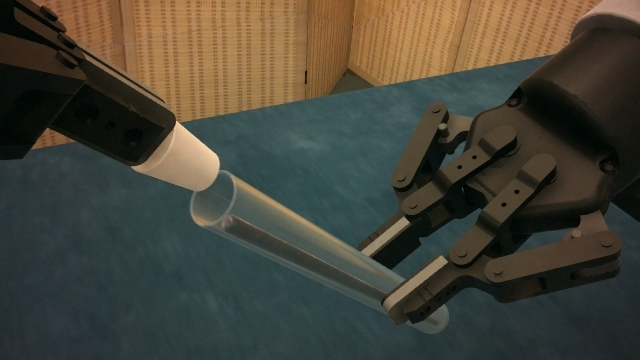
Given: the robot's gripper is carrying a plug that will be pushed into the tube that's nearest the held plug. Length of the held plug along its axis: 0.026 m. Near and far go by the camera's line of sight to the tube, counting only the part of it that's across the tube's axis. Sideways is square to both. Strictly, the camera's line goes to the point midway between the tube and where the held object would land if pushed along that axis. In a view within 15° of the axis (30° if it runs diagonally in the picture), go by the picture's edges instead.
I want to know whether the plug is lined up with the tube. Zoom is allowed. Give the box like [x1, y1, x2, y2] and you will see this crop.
[130, 100, 270, 240]
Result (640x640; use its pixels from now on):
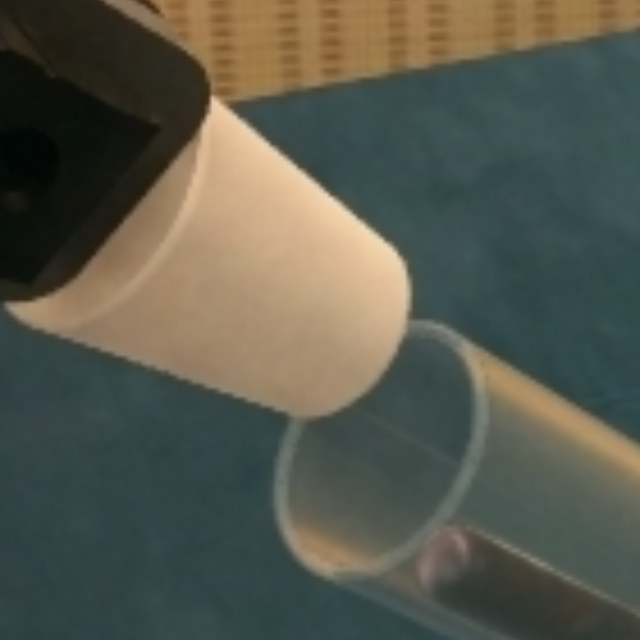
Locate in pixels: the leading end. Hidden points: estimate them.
(339, 329)
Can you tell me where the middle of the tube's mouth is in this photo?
(375, 446)
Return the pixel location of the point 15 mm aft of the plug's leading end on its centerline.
(201, 251)
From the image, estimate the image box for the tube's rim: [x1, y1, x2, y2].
[281, 334, 471, 562]
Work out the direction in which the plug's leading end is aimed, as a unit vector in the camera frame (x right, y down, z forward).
[0.53, 0.37, 0.76]
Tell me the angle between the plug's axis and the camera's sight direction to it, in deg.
50
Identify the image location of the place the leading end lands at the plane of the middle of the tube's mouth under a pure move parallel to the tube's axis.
(354, 338)
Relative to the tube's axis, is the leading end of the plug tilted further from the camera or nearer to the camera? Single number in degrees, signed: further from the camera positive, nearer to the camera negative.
0
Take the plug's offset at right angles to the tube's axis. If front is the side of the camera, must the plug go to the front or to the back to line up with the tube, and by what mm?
To the front, 8.5 mm.
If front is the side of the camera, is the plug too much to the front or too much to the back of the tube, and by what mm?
Too much to the back, 8.5 mm.
